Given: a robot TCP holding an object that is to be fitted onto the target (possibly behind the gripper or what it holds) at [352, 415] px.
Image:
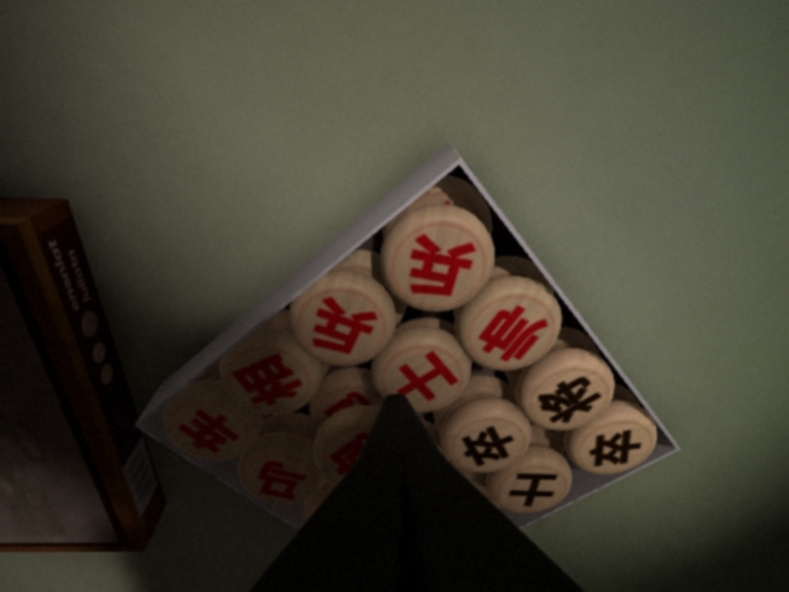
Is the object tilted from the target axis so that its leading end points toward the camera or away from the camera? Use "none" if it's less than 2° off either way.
away
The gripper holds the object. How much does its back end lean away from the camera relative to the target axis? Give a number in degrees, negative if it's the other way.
-6.8
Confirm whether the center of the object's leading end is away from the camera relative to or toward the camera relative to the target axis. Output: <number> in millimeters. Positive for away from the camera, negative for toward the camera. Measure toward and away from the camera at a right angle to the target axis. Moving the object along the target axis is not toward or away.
0.2
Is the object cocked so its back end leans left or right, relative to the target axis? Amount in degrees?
1.3° left
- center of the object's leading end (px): (363, 439)
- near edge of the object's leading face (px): (366, 402)
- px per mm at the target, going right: 3.4
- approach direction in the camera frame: [-0.02, -0.49, 0.87]
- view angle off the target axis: 43.8°
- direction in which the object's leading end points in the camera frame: [-0.01, -0.38, 0.93]
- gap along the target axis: 9.2 mm
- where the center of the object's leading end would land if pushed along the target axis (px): (364, 416)
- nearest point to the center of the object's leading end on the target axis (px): (350, 438)
